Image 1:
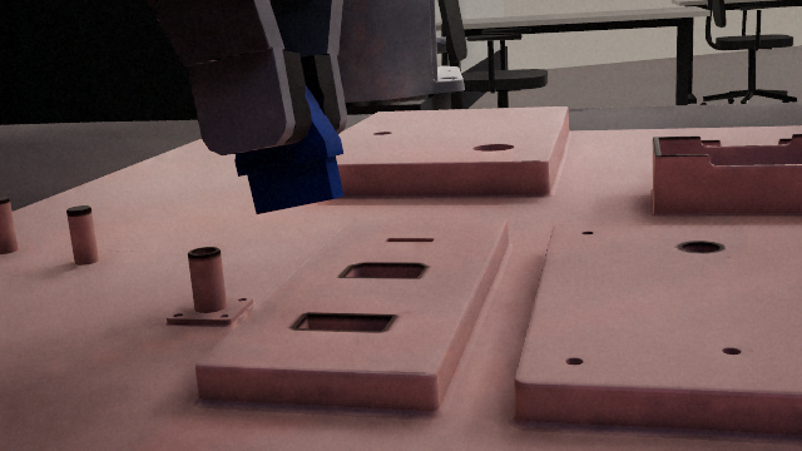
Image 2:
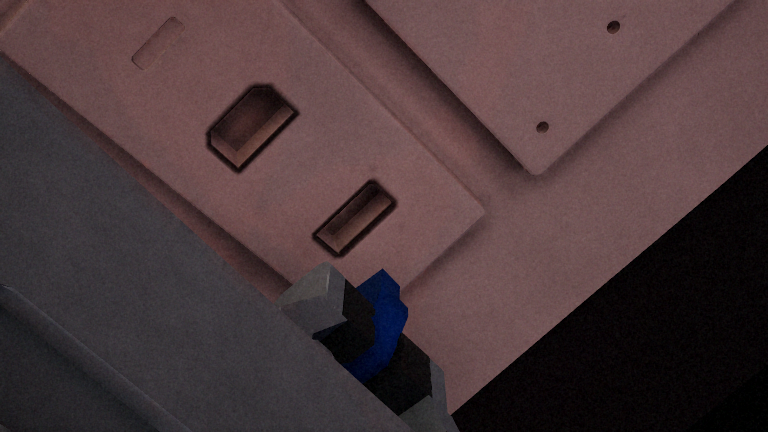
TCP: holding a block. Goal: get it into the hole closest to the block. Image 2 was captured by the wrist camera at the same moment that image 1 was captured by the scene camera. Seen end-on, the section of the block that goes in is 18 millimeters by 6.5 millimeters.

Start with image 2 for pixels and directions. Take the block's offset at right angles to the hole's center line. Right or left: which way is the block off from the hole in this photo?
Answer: It's off to the left.
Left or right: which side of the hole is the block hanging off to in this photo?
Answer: left
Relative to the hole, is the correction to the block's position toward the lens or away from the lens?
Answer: Toward the lens
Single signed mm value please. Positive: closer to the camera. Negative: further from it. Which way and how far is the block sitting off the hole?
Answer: -6.0
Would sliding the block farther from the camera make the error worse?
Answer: Yes
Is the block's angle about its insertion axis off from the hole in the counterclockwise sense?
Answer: No.
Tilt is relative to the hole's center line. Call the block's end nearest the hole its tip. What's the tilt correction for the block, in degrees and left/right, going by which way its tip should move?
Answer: 13° left
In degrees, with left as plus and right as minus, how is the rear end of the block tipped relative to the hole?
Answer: +13°
